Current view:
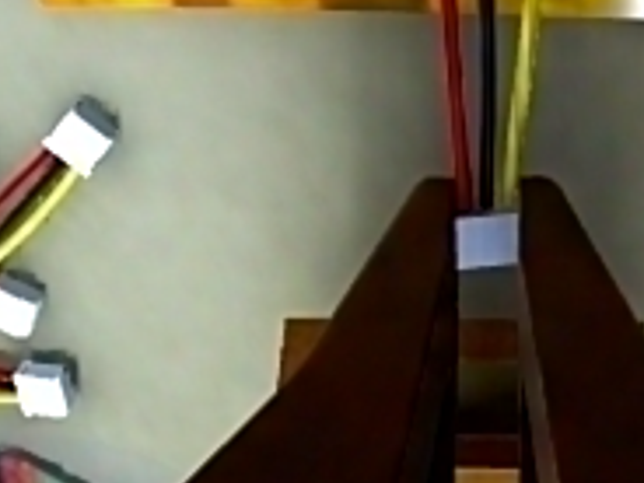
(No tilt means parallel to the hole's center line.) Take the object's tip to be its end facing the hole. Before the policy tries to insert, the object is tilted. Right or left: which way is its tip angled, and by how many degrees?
Right, 1.6 degrees

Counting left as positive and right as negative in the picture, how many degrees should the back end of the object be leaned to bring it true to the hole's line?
-1.6°

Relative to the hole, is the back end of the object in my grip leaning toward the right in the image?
No

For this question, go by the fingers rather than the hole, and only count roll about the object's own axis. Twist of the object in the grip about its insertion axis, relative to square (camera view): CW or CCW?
CCW

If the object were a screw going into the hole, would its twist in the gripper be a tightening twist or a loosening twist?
It would be a loosening twist of 8.7 degrees.

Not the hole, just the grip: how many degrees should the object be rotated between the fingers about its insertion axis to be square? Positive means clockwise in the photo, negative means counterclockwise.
8.7°

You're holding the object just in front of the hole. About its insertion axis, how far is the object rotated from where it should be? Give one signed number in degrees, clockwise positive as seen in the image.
-7.0°

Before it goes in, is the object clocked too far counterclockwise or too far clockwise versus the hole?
counterclockwise

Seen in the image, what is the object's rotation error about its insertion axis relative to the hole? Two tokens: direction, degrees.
anticlockwise 7.0

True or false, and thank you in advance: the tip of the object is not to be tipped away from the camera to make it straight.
False

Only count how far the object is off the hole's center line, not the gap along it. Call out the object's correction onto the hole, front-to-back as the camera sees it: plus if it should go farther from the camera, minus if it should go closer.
-4.8 mm
